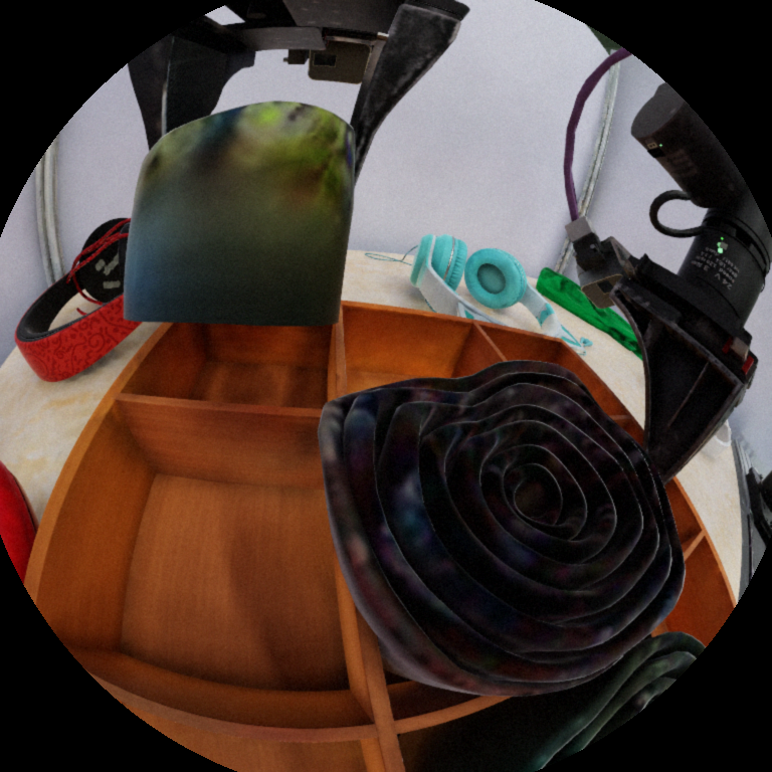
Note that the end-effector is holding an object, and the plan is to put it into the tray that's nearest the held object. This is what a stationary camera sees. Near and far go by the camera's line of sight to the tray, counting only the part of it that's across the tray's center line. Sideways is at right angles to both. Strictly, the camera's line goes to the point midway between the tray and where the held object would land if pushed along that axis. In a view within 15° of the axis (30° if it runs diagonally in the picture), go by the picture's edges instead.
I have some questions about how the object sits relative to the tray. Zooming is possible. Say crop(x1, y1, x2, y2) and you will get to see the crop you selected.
crop(0, 40, 480, 520)
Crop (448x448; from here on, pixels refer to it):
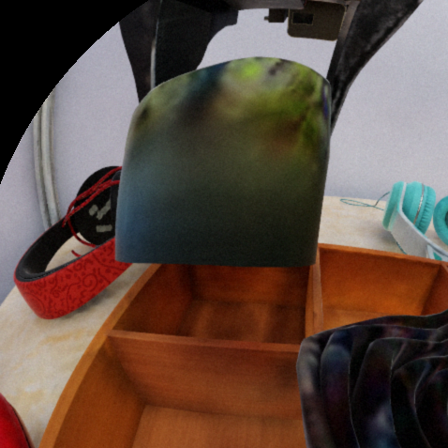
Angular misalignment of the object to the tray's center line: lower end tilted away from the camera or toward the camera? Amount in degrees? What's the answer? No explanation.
Toward, 20 deg
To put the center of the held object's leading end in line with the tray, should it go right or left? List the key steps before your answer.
Lower end at (220, 254), tray at (226, 276)
Gap along the axis ≈ 14.2 mm
Pushed straight in, it lands at (222, 283)
Its miss has a component of 4.9 px left
Scale that way ≈ 2.16 px/mm
Offset = 4.9 / 2.16 = 2.3 mm
Answer: Right
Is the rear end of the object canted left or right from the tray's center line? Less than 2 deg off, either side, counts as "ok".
Right
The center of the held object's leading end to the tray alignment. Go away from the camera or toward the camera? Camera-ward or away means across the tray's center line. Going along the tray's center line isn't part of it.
Away
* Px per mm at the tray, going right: 2.1
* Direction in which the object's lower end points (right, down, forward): [-0.13, 0.94, 0.31]
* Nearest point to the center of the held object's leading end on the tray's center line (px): (225, 248)
